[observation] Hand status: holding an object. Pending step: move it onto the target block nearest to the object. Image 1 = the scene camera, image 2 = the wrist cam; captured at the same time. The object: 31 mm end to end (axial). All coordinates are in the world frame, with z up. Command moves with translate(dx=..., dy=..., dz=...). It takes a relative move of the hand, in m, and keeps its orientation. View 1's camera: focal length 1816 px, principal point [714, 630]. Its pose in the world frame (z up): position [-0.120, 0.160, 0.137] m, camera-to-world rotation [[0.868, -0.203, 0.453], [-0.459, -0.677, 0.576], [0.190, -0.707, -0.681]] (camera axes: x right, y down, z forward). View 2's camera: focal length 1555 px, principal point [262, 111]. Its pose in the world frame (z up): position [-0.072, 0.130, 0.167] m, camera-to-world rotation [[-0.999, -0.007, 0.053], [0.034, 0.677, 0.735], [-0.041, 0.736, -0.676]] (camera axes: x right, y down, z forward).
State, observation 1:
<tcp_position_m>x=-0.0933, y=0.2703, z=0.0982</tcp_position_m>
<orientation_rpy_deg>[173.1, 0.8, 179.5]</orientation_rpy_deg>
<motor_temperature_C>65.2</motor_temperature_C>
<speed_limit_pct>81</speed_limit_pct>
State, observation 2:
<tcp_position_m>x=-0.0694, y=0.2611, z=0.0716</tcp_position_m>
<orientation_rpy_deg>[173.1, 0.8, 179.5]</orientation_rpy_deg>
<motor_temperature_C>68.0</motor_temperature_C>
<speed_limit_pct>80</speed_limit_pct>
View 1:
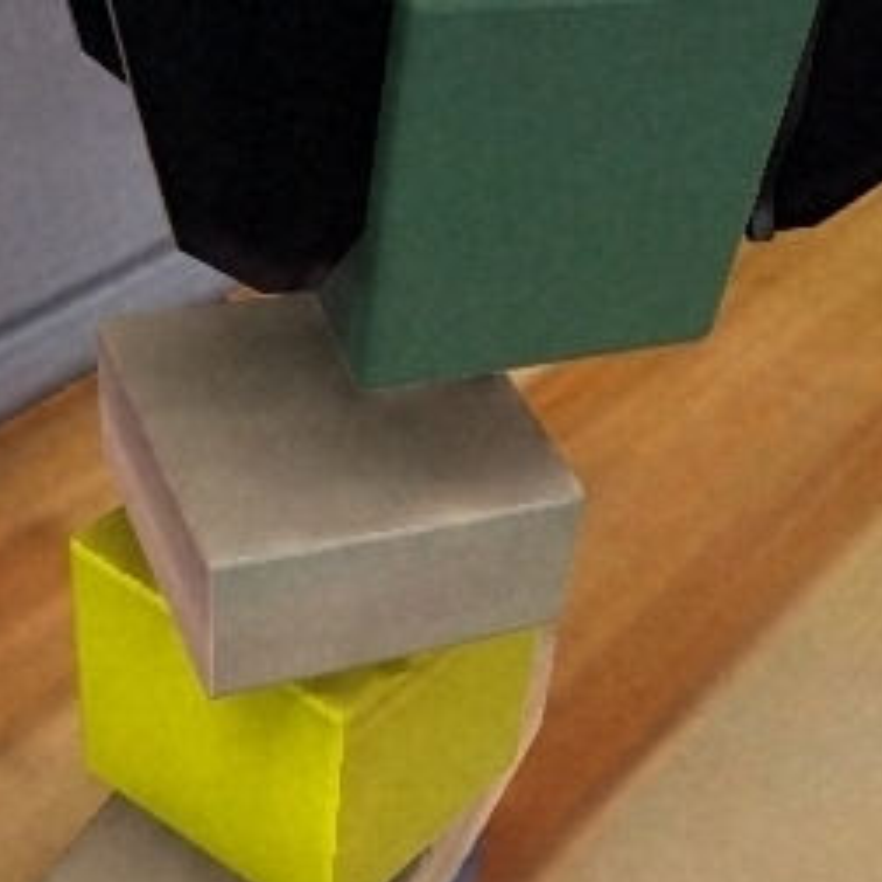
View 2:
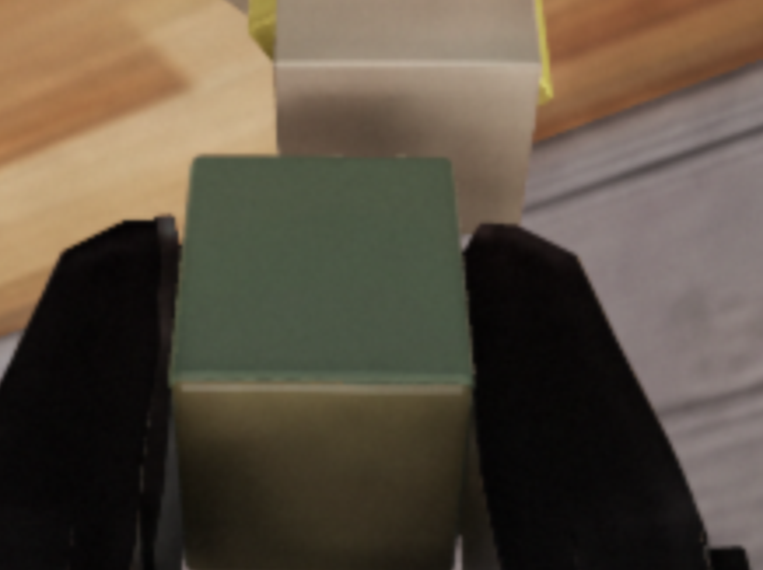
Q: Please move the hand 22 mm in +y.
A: translate(dx=0.0000, dy=0.0220, dz=0.0000)
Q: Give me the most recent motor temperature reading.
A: 68.0 C
